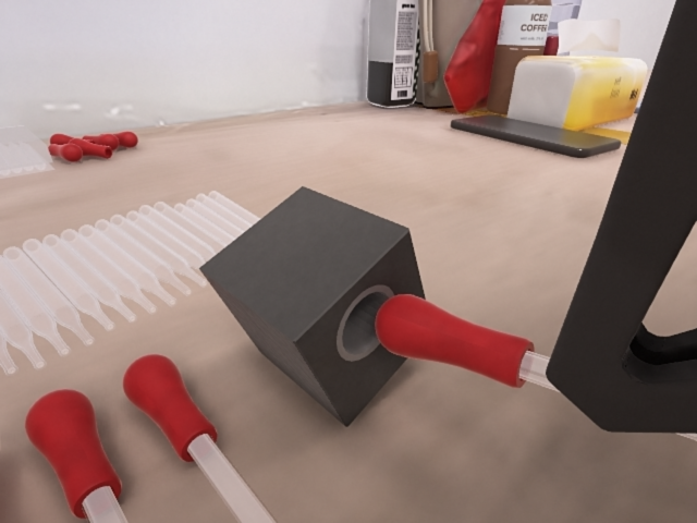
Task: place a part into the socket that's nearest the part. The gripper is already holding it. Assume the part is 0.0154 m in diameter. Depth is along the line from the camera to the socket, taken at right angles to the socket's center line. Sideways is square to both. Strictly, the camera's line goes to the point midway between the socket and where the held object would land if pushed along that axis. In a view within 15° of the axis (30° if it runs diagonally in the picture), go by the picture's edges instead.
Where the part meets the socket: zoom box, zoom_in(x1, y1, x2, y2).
zoom_in(260, 173, 610, 523)
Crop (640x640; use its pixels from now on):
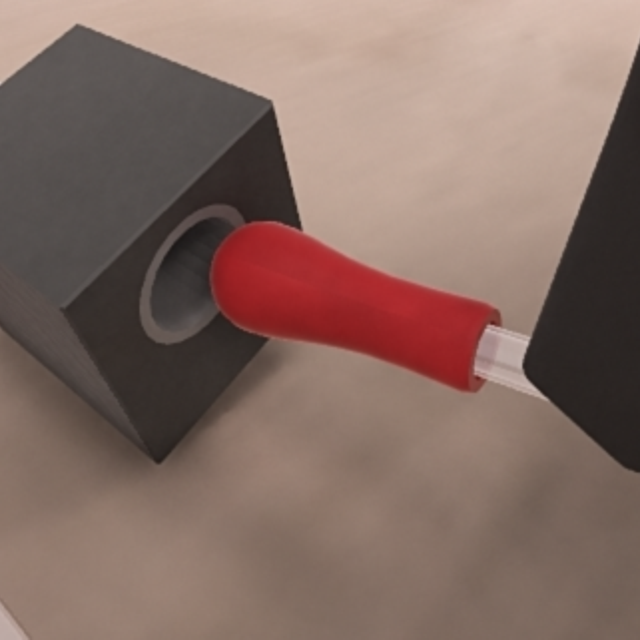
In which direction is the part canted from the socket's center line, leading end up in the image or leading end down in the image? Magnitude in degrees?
down, 10.2°
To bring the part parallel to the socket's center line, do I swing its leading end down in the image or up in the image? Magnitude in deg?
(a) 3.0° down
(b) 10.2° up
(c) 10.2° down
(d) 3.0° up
b
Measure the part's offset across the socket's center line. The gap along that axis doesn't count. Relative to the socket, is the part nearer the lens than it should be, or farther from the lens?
Farther
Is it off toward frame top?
Yes
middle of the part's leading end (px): (221, 262)
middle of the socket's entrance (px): (196, 275)
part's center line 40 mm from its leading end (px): (507, 358)
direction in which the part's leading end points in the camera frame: [-0.76, -0.19, 0.63]
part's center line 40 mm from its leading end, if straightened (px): (484, 418)
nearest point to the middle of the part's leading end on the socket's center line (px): (203, 279)
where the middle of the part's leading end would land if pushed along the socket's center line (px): (214, 258)
